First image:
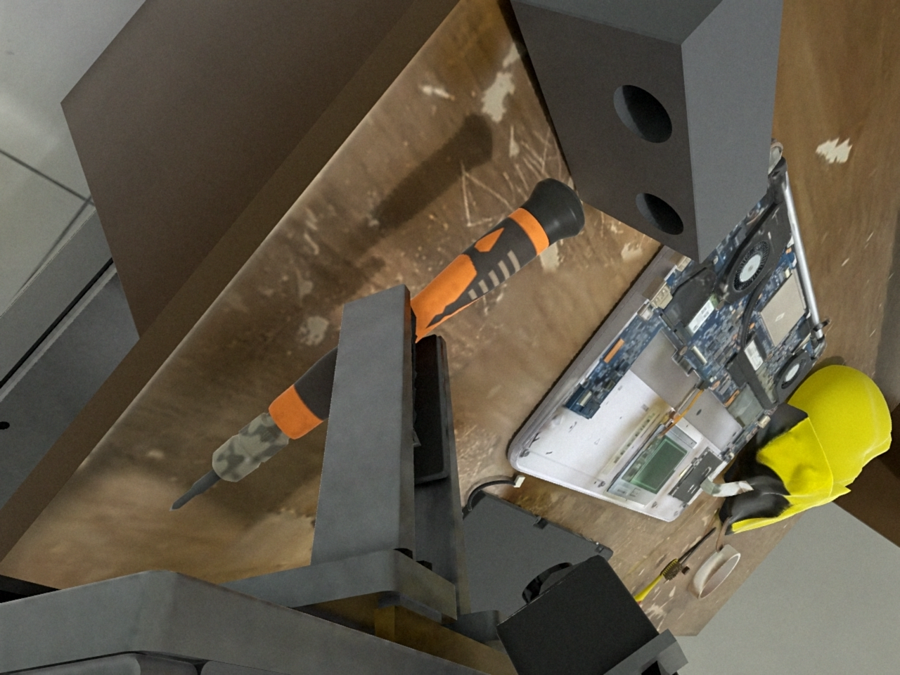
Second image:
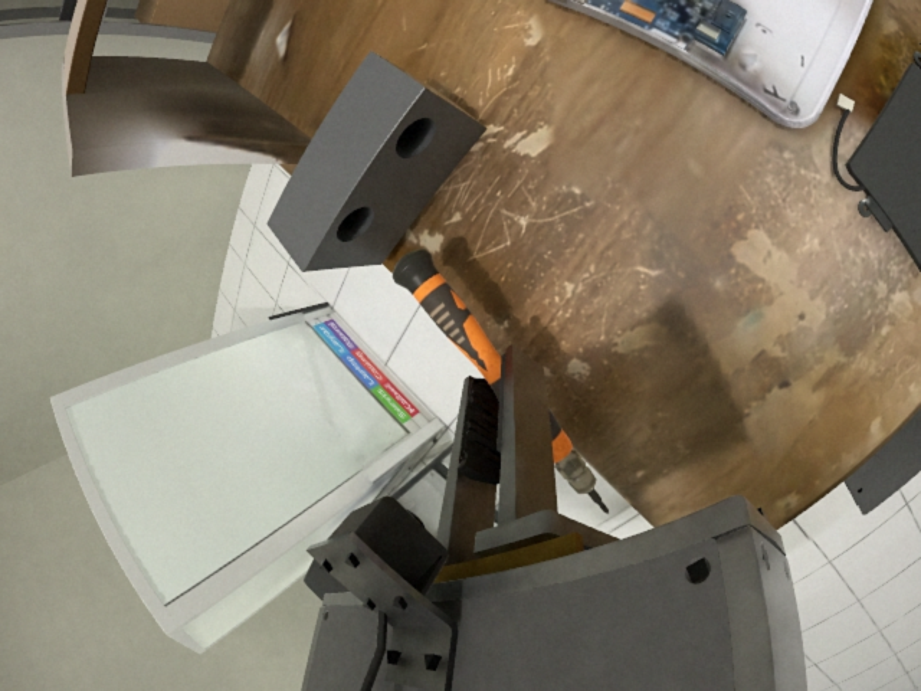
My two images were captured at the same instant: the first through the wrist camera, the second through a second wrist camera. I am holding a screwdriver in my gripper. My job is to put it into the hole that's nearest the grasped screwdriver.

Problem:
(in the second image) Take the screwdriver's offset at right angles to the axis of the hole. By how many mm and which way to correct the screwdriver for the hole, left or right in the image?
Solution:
6.4 mm left
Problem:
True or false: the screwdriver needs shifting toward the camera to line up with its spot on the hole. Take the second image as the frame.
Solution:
False
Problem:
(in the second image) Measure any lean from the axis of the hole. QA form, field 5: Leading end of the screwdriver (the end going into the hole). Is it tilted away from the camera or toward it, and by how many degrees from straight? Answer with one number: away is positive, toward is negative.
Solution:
-8.1°
